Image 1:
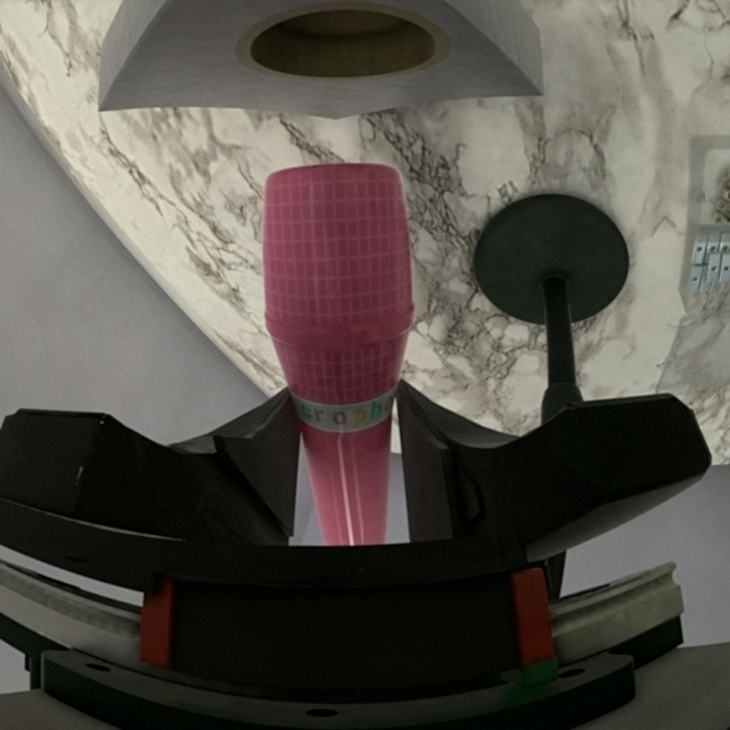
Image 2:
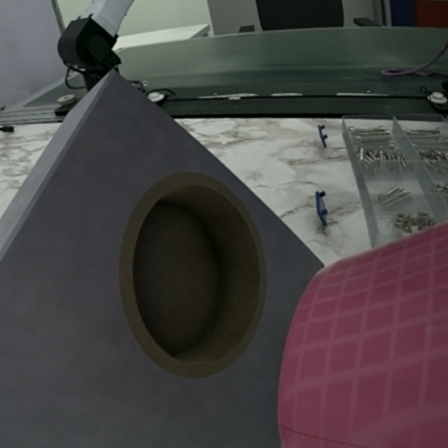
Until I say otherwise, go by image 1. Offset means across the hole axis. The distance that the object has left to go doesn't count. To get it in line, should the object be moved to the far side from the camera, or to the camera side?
To the camera side, 21.6 mm.
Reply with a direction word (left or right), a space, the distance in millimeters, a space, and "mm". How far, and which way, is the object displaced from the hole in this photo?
left 3.1 mm
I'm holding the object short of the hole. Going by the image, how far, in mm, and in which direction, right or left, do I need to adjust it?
3.1 mm, right
